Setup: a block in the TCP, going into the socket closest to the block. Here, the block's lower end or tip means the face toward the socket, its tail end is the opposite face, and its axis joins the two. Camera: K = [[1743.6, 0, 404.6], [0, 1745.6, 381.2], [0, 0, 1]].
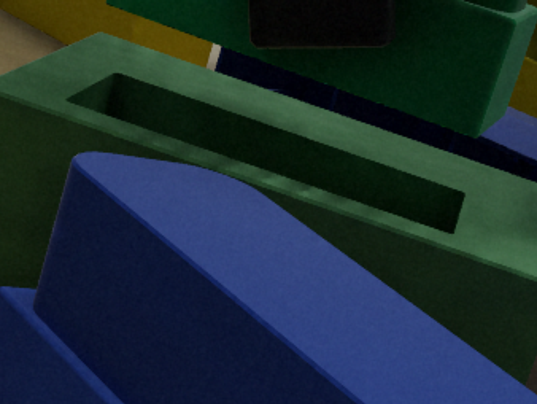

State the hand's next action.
Turn the block 6° counterclockwise, as seen from its tail end. Move the block 1 mm left and 1 mm away from the camera. Then slide it straight in.

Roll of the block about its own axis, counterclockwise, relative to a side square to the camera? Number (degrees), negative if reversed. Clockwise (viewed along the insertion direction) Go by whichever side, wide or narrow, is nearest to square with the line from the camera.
-12
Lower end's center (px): (312, 61)
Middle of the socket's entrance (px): (275, 149)
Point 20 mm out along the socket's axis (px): (311, 34)
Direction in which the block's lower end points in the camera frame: [-0.31, 0.90, 0.31]
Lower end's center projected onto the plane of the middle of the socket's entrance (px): (283, 153)
